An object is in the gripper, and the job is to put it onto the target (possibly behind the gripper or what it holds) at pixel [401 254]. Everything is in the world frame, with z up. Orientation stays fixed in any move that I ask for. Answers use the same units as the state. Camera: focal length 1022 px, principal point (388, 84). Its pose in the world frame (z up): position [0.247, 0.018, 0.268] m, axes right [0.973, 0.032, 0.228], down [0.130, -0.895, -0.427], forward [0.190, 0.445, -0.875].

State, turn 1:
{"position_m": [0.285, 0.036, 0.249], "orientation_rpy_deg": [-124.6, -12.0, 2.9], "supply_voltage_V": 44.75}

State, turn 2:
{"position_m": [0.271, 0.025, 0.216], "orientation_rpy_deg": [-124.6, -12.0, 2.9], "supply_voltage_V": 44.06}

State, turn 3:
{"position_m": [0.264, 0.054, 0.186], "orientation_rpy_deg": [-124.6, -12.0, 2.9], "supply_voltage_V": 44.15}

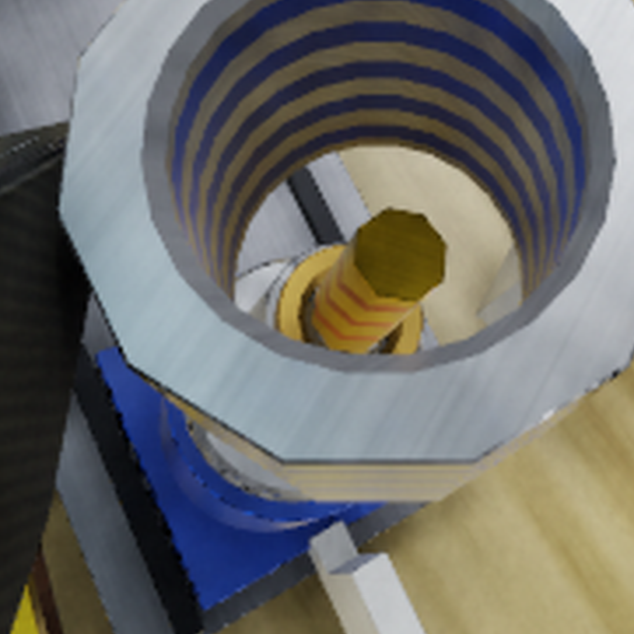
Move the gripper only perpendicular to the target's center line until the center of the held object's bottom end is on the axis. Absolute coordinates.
[0.268, 0.059, 0.186]
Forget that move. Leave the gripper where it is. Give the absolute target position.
[0.264, 0.054, 0.186]
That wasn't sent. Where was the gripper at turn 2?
[0.271, 0.025, 0.216]
